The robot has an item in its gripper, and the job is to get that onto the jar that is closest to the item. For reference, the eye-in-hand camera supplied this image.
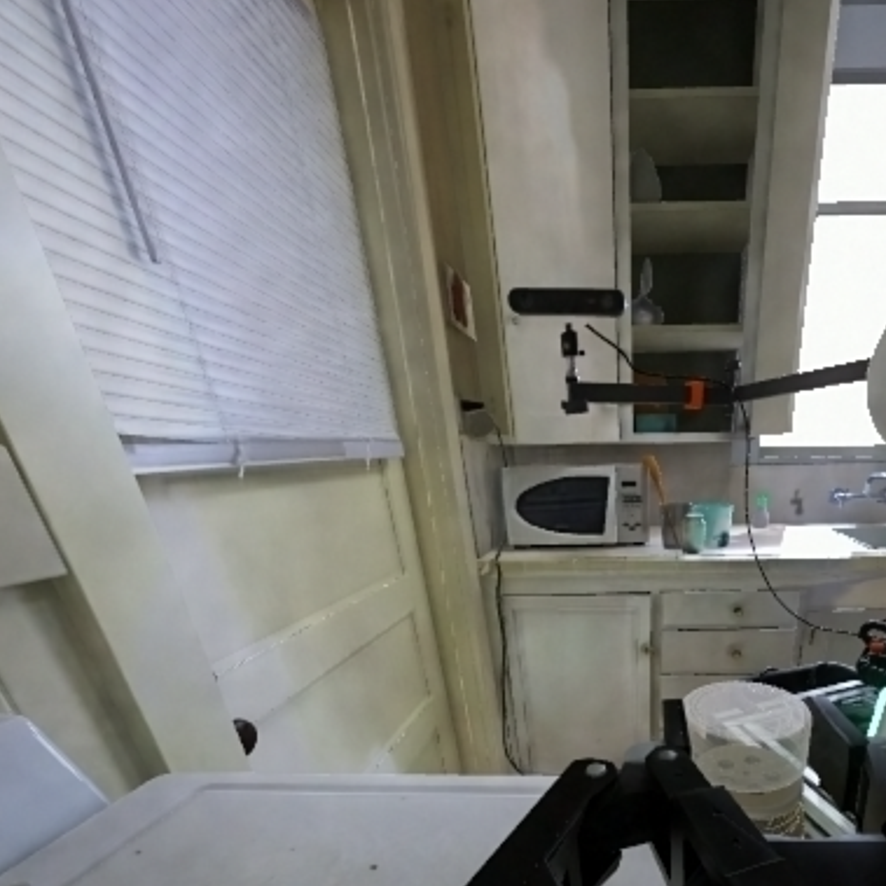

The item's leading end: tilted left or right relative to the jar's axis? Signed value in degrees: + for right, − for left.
0
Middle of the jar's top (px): [746, 773]
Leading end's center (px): [741, 752]
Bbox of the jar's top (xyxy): [692, 743, 804, 810]
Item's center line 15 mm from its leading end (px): [743, 715]
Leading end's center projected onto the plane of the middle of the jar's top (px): [739, 772]
